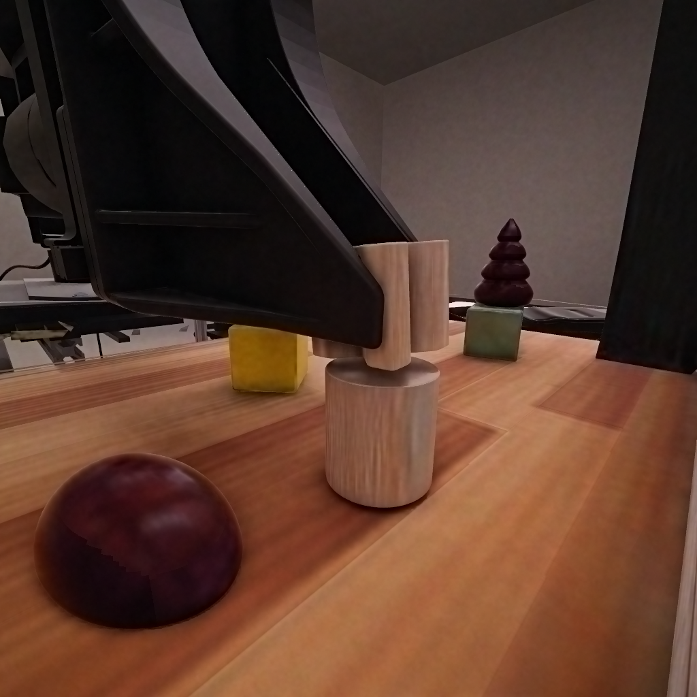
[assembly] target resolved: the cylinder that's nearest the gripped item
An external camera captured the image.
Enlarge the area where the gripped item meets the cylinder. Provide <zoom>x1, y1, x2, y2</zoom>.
<zoom>260, 190, 460, 390</zoom>
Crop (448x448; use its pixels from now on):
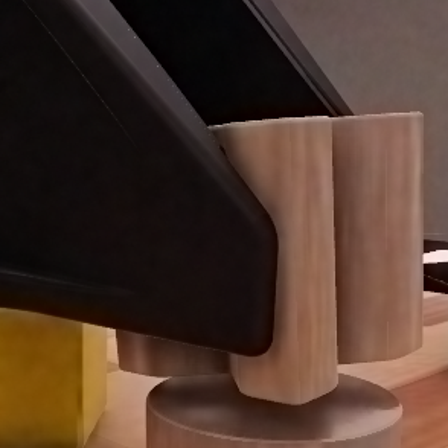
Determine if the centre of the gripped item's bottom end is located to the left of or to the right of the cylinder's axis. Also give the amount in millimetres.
left, 0.3 mm
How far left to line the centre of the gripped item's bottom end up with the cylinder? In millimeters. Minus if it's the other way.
-0.3
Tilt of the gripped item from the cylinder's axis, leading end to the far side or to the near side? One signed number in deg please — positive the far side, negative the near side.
+1
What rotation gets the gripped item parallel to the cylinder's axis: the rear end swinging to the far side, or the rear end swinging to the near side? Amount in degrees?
far side, 1°
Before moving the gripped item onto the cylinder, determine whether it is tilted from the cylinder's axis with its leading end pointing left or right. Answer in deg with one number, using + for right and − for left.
+4
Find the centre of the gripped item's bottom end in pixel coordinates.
(271, 358)
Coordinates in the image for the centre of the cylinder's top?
(272, 396)
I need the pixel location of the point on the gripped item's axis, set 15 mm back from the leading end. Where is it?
(264, 221)
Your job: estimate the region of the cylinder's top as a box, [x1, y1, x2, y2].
[146, 363, 403, 440]
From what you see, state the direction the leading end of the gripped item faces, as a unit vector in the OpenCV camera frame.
[0.07, 0.96, 0.25]
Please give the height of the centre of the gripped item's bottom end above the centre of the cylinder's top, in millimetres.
4.2 mm
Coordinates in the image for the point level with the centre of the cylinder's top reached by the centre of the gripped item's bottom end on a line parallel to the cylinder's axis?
(270, 395)
